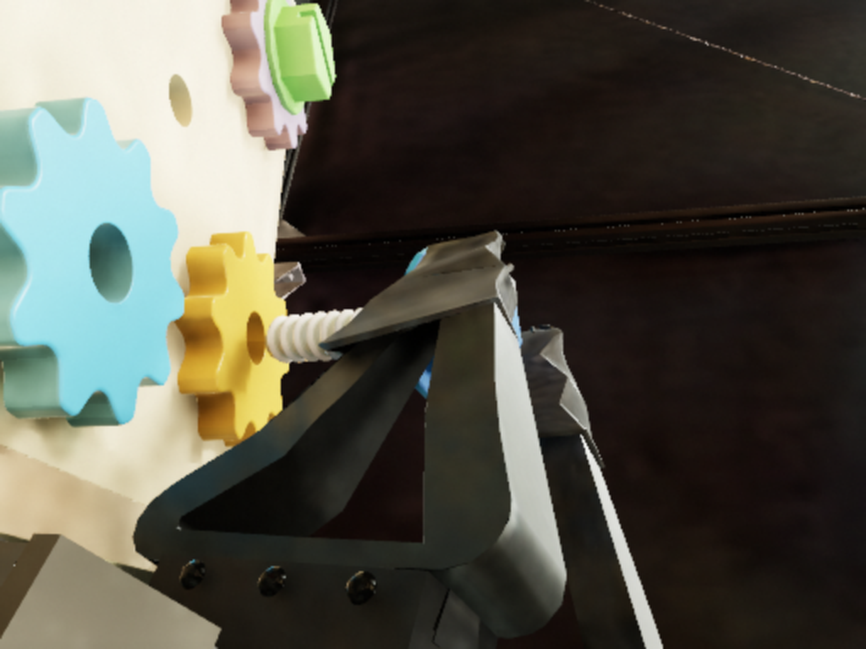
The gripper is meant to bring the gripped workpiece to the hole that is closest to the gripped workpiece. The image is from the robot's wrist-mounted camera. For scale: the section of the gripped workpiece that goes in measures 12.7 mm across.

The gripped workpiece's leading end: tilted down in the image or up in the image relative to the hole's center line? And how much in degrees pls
1° down

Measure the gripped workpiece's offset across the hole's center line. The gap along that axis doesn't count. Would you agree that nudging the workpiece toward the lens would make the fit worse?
Yes

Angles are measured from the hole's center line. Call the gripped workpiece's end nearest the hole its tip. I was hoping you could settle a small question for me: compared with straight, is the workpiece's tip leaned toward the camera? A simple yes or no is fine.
No

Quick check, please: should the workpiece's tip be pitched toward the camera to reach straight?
Yes
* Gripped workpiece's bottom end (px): x=278, y=337
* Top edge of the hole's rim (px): x=254, y=311
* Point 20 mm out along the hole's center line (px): x=333, y=333
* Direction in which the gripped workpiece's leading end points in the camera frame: [-0.86, 0.07, 0.50]
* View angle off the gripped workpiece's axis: 48°
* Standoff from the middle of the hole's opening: 7.1 mm
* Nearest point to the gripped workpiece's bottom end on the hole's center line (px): x=283, y=336
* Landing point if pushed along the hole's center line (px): x=250, y=339
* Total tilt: 23°
